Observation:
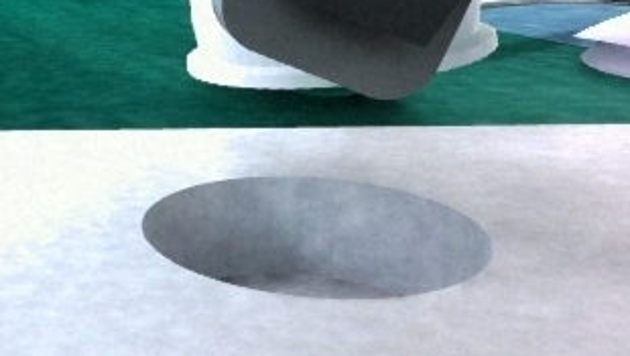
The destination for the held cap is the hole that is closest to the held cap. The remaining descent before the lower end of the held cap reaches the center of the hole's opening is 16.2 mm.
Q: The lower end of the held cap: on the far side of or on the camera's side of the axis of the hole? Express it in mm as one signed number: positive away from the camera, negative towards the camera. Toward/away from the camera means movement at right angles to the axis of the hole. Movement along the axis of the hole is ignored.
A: 16
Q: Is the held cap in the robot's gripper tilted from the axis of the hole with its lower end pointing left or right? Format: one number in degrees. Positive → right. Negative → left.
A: 6
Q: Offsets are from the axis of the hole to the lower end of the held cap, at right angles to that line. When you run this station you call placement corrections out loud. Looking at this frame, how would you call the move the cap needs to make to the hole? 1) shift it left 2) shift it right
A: 1
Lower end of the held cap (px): (334, 54)
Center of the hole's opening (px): (307, 227)
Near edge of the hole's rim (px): (304, 297)
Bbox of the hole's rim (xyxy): [141, 176, 492, 299]
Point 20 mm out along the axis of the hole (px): (310, 47)
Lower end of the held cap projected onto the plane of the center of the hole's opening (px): (331, 183)
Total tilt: 6 degrees
